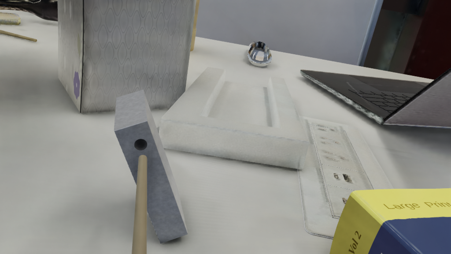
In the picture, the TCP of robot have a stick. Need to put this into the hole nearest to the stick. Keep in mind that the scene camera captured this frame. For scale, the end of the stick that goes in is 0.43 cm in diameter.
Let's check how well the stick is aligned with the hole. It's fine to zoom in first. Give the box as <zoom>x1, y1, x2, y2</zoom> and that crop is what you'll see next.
<zoom>80, 120, 180, 220</zoom>
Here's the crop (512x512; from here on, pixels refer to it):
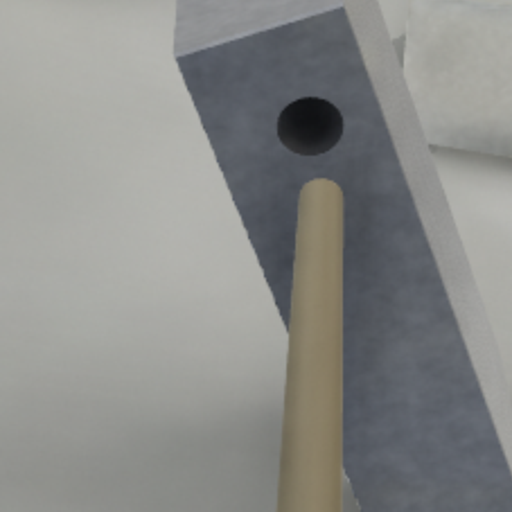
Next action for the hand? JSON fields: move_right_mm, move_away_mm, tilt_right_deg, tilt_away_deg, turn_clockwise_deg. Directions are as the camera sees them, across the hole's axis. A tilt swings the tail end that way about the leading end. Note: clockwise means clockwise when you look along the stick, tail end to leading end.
{"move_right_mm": -0.5, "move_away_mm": -1.6, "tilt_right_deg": 4, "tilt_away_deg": -7, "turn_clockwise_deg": 0}
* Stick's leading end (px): [321, 194]
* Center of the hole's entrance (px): [310, 126]
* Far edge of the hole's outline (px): [312, 155]
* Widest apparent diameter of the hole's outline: 67 px
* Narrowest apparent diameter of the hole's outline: 58 px
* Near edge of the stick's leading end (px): [319, 177]
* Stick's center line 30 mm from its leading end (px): [312, 430]
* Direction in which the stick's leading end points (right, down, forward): [-0.17, -0.51, 0.85]
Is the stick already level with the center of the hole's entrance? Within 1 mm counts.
No
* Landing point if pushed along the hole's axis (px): [316, 141]
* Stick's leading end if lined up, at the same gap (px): [314, 179]
